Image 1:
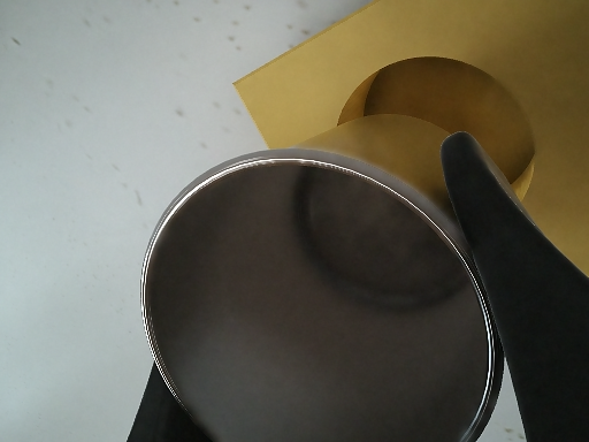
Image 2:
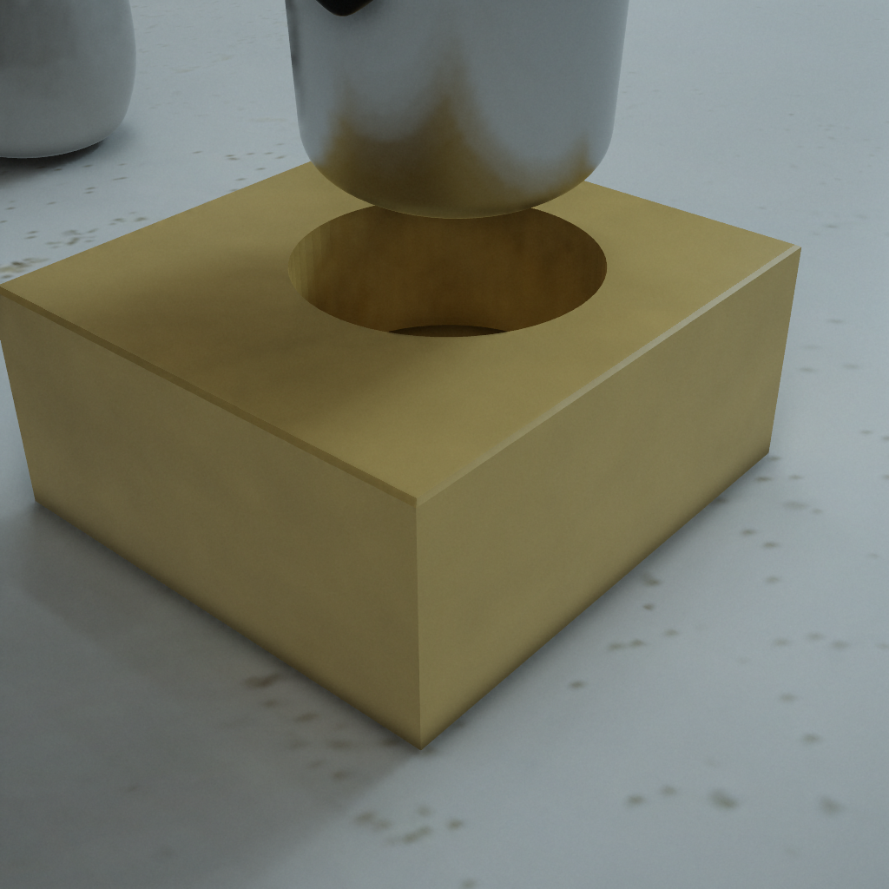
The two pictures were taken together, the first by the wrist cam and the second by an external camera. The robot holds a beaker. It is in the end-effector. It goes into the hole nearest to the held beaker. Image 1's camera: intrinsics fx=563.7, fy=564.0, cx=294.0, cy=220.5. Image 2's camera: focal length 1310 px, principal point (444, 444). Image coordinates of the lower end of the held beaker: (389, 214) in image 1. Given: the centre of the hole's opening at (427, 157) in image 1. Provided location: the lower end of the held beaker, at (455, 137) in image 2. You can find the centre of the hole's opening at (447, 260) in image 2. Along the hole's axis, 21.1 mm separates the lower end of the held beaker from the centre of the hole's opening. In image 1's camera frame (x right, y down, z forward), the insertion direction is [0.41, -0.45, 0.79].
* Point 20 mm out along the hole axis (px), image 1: (412, 181)
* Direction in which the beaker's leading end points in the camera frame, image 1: [0.35, -0.29, 0.89]
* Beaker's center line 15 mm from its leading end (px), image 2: (456, 69)
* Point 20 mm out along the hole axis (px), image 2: (447, 166)
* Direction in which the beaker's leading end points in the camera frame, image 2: [0.00, 0.71, 0.70]
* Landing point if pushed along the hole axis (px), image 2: (455, 233)
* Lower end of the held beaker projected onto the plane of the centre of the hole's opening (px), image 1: (406, 187)
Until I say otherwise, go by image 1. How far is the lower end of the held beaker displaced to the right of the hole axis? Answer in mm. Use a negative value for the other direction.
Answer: -5.6
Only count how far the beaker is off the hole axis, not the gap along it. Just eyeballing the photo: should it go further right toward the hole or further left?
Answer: It should go further right.
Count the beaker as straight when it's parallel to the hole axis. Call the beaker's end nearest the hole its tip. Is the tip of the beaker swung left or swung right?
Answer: It's swung left.
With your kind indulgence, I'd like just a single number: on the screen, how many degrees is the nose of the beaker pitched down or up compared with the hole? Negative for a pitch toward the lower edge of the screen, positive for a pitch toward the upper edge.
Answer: -11°
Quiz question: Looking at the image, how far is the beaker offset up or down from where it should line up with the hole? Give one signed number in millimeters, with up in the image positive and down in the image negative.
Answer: -11.8 mm
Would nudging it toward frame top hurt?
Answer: No
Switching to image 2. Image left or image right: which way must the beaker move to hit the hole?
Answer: Image left
